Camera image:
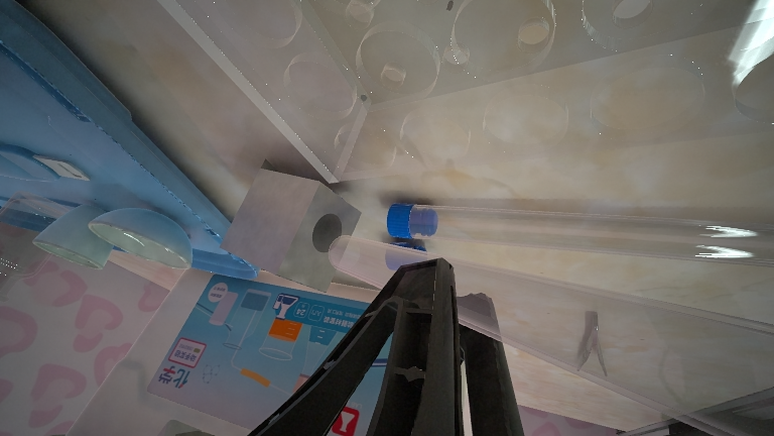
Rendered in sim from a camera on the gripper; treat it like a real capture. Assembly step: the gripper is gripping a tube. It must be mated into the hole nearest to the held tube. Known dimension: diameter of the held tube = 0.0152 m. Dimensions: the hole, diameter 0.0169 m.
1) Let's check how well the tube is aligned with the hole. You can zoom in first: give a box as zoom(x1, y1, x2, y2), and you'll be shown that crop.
zoom(270, 130, 480, 340)
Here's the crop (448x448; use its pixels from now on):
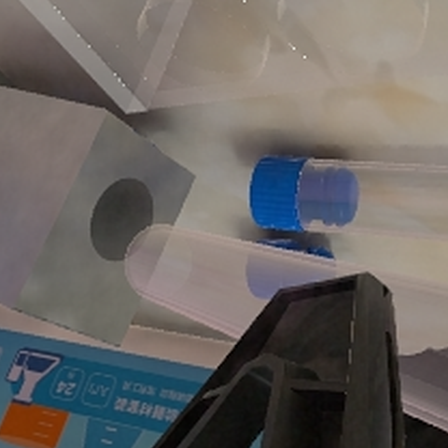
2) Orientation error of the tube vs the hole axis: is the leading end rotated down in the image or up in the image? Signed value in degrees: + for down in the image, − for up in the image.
1.5
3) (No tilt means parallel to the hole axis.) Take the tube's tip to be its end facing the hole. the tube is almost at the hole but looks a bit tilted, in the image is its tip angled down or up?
its tip is angled down.
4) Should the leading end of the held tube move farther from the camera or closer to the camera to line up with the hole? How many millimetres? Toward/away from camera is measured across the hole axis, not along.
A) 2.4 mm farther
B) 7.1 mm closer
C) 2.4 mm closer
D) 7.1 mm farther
B
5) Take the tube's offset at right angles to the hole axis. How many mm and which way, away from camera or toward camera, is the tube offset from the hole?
7.1 mm away from the camera.
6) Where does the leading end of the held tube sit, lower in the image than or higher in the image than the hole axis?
Lower
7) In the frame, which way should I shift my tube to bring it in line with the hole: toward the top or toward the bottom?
top
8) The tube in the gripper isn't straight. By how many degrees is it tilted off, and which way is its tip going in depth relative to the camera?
27.6°, tip away from the camera
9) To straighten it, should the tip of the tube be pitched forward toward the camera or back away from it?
The tip should be pitched forward toward the camera.
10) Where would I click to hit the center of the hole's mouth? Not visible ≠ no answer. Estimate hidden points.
(123, 219)
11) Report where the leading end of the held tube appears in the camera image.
(161, 262)
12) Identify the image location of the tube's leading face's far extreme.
(194, 273)
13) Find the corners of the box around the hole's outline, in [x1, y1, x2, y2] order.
[90, 177, 153, 261]
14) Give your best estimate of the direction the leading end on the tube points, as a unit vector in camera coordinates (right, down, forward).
[-0.47, -0.03, 0.88]
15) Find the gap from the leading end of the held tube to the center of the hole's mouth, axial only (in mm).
6.9 mm
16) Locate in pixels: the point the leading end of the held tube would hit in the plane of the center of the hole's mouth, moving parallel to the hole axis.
(136, 253)
